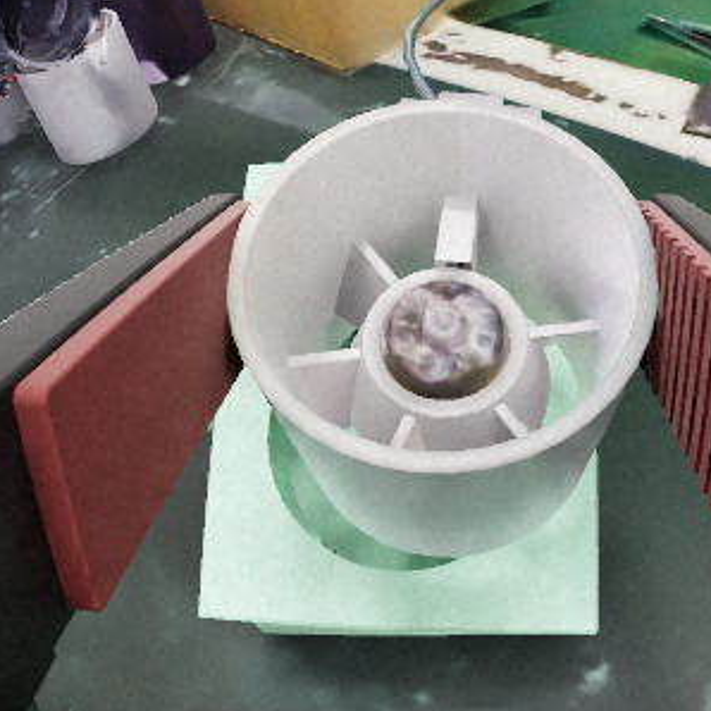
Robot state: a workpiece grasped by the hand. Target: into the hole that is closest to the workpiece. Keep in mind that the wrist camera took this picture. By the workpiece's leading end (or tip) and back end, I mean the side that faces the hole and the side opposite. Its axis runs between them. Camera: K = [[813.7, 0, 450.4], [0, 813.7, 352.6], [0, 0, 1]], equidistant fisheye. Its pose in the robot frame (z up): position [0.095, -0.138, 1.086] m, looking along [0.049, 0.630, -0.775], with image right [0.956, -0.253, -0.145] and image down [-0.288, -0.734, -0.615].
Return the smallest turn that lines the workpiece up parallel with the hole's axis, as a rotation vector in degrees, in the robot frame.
[6, -2, -1]
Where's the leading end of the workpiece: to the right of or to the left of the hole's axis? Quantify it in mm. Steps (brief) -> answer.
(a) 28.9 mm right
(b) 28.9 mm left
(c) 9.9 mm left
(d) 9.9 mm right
Leading end at (448, 412), hole at (402, 433)
Gap along the axis ≈ 14.8 mm
Pushed straight in, it lands at (449, 430)
Its miss has a component of 47.6 px to the right
Scale that way ≈ 4.81 px/mm
Offset = 47.6 / 4.81 = 9.9 mm
Answer: d
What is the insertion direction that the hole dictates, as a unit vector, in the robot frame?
[-0.03, 0.36, -0.93]
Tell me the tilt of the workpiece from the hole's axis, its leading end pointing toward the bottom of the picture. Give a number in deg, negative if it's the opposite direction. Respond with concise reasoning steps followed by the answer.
Leading end at (448, 412)
50 mm back along its center line: (442, 279)
If it were straight, that would be at (439, 317)
The difference has a component of 38.8 px toward the top of the picture
At about 6.94 px/mm, that's 38.8 / 6.94 = 5.6 mm
Its back end leans asin(5.6 / 50) = 6° that way, so its leading end points toward the bottom of the picture
Answer: +6
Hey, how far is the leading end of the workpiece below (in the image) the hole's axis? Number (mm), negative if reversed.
-0.5
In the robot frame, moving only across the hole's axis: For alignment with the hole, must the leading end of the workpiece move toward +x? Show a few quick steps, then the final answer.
Move to the right ≈ -9.9 mm, along [0.96, -0.26, -0.13]
Move toward the bottom of the picture ≈ 0.5 mm, along [-0.29, -0.90, -0.33]
x: -9.9 × 0.96 + 0.5 × -0.29 = -9.6 mm
Answer: No
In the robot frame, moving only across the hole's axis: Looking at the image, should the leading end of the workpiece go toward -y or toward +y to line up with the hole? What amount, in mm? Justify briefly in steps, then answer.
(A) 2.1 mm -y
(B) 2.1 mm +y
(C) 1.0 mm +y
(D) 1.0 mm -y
Move to the right ≈ -9.9 mm, along [0.96, -0.26, -0.13]
Move toward the bottom of the picture ≈ 0.5 mm, along [-0.29, -0.90, -0.33]
y: -9.9 × -0.26 + 0.5 × -0.9 = 2.1 mm
Answer: B
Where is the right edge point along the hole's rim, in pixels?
(540, 432)
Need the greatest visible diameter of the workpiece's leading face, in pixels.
290
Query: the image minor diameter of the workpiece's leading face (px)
270
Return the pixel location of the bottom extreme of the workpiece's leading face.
(447, 557)
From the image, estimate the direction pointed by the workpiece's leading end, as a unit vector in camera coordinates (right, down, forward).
[0.01, 0.42, 0.91]
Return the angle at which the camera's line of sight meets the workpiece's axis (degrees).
21
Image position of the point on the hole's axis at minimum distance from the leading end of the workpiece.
(396, 415)
